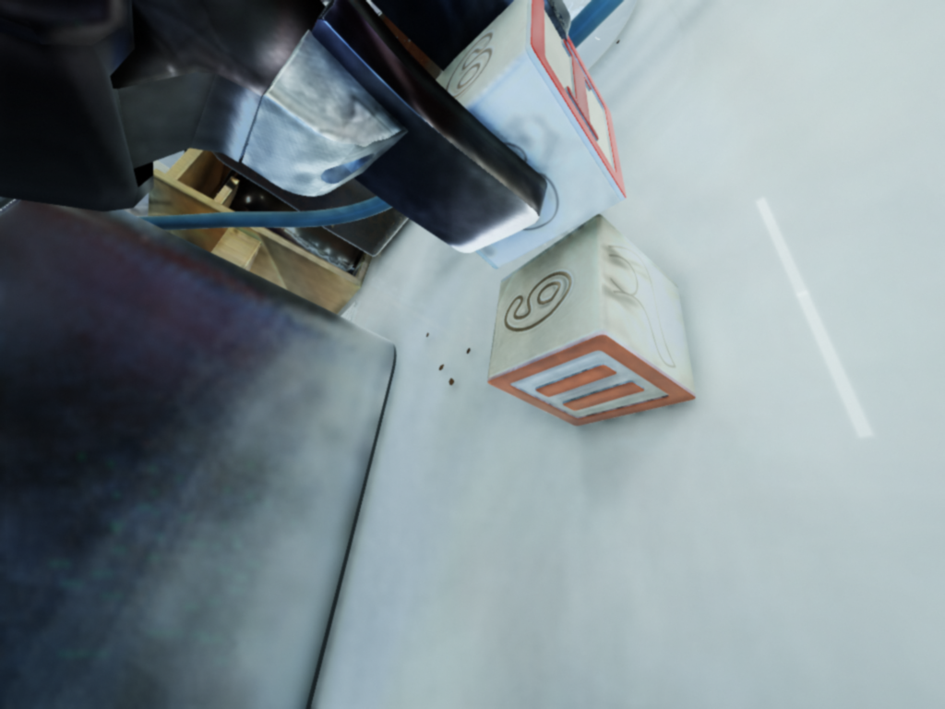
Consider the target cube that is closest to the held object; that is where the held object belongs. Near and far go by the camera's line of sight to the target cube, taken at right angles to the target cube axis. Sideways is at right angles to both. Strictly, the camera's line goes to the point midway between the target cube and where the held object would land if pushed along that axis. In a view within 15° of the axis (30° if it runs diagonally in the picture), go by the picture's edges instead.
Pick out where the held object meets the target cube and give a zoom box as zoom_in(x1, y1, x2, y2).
zoom_in(280, 0, 790, 510)
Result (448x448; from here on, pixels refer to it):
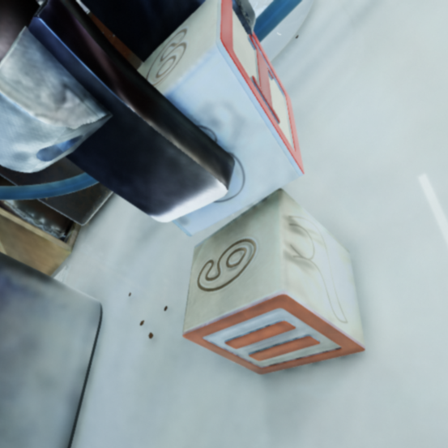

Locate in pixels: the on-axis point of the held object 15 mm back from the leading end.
(203, 125)

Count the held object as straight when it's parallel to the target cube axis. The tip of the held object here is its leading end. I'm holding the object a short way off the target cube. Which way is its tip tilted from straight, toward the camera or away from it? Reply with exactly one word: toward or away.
away

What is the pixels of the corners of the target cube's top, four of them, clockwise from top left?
(192, 246), (281, 185), (285, 293), (179, 336)

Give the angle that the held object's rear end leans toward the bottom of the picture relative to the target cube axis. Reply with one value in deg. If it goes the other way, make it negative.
-6

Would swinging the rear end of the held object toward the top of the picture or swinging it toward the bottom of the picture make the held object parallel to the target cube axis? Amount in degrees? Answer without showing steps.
6° down

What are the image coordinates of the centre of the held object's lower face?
(239, 170)

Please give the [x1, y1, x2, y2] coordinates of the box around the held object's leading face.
[188, 97, 305, 239]

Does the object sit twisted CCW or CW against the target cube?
It sits twisted 2° CCW.

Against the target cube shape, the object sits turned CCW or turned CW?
CCW

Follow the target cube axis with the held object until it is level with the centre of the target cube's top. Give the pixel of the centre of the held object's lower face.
(253, 183)

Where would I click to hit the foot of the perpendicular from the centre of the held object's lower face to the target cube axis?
(211, 252)

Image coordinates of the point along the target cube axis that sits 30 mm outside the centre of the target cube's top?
(124, 191)

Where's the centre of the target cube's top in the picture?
(228, 264)

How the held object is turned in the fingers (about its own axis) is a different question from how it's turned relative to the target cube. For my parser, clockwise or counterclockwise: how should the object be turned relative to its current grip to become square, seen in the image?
clockwise

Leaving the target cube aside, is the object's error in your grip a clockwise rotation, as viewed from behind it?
No

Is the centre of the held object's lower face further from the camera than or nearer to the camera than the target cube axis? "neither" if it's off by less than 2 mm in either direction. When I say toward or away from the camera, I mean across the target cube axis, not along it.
Further

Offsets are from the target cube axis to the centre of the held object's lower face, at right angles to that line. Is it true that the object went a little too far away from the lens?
Yes

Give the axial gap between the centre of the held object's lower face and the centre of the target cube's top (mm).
5.6

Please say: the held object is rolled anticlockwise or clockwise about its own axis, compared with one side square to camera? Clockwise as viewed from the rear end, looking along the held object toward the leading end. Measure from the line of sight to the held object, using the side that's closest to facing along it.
Clockwise

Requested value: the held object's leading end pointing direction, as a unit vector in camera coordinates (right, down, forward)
[0.68, 0.43, 0.59]

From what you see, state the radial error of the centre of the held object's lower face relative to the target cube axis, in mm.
24.1
